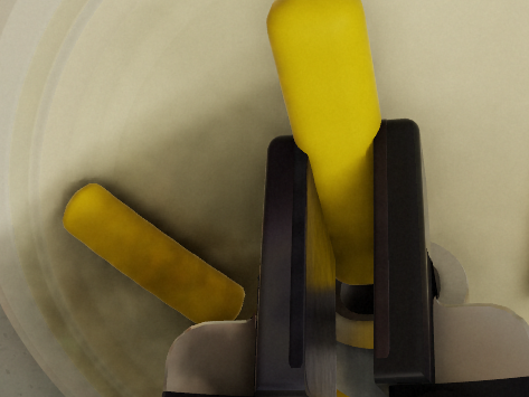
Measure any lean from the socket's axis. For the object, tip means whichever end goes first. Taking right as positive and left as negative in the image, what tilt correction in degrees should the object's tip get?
-2°
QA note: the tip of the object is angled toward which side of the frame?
Right
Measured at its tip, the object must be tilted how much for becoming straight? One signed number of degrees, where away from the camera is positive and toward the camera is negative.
-8°
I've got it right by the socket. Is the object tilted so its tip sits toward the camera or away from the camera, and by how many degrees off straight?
Tip away from the camera, 8°
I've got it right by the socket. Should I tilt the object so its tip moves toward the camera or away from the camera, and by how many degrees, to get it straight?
Tip toward the camera, 8°
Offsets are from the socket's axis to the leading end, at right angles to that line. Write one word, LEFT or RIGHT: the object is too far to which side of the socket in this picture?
LEFT
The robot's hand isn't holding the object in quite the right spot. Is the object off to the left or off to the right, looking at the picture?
It's off to the left.
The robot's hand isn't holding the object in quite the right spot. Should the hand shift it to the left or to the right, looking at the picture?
It should shift it to the right.
